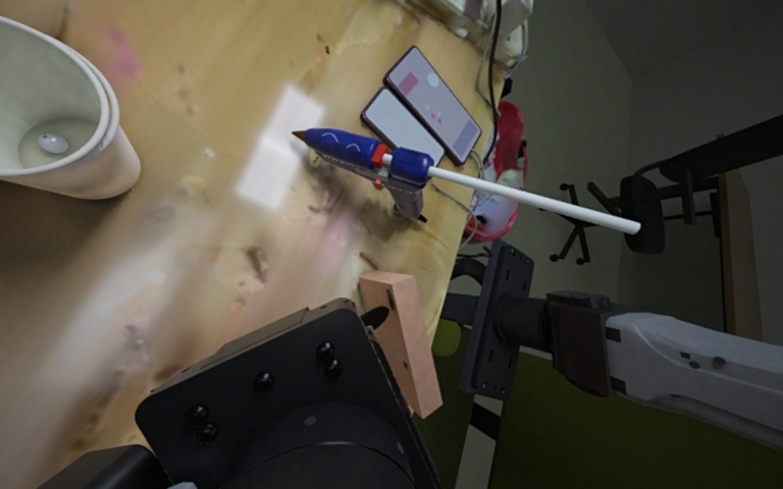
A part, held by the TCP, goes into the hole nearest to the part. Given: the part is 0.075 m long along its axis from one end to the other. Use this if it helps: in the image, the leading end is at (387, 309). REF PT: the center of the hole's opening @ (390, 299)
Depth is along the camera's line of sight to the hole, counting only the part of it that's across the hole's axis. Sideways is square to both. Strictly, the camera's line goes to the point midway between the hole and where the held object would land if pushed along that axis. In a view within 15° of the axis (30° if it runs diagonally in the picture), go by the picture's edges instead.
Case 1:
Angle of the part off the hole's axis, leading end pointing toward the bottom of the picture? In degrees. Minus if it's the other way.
-9
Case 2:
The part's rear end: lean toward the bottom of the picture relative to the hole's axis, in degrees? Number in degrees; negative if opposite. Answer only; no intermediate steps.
9
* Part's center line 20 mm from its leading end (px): (367, 322)
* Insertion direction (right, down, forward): [0.83, -0.24, 0.50]
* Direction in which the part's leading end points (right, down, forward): [0.76, -0.37, 0.53]
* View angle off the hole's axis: 64°
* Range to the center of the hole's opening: 21.0 cm
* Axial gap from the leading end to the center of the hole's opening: 4.7 mm
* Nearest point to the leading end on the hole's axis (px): (385, 301)
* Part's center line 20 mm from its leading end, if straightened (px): (366, 318)
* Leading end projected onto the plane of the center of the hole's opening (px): (392, 307)
